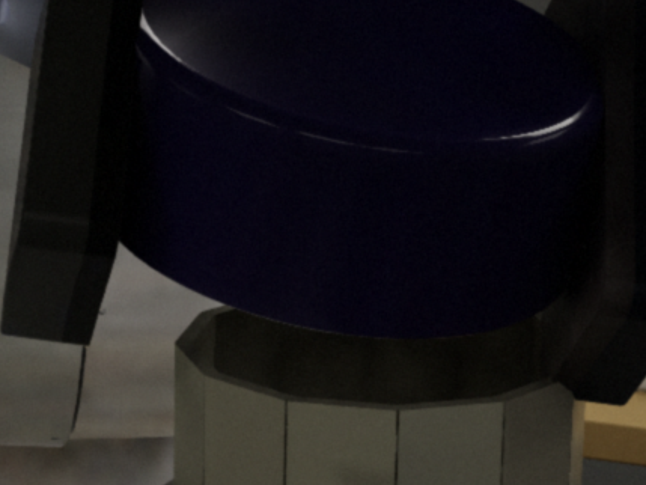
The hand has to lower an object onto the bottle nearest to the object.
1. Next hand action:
Tilt the object's upper end 9° left and 10° away from the camera, pivoting on its lower end. Move the object 4.6 mm right and 4.3 mm away from the camera. Then guide it straight on.

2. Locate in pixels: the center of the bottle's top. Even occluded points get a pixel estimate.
(382, 342)

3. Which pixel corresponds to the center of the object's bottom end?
(331, 225)

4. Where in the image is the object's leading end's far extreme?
(342, 126)

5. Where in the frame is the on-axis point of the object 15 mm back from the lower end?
(364, 60)

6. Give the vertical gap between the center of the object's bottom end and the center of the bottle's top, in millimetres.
11.5 mm

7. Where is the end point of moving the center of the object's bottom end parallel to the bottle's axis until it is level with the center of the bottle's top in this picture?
(328, 356)

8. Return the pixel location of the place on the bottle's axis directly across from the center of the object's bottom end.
(386, 212)

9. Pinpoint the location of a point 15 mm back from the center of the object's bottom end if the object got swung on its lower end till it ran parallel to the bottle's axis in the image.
(335, 48)
